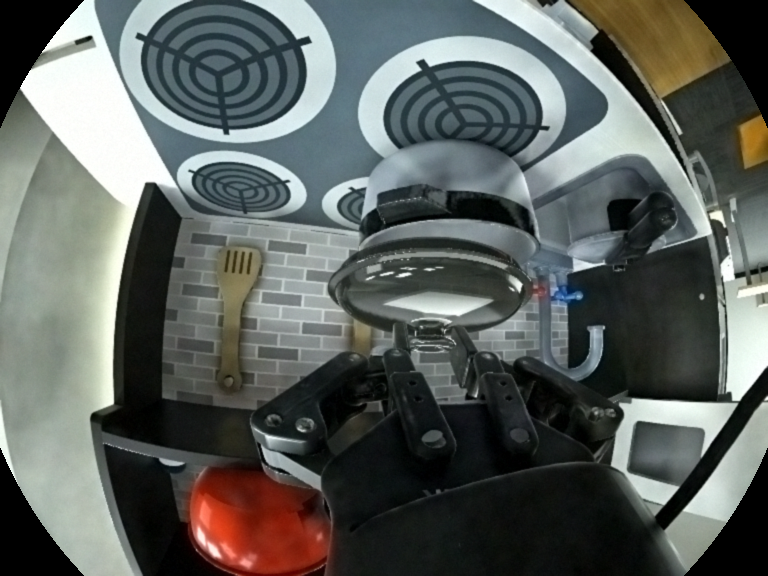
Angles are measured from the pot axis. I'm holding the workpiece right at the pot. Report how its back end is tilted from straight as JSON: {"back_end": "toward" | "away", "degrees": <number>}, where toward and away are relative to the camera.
{"back_end": "toward", "degrees": 12}

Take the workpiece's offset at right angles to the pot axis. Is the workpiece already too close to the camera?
Yes

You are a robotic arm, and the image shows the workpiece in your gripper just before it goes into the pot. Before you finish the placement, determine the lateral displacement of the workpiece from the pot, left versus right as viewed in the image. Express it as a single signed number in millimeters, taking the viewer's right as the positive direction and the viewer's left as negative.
-12.4 mm

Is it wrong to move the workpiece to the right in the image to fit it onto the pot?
No

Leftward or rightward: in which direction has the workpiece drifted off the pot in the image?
Leftward
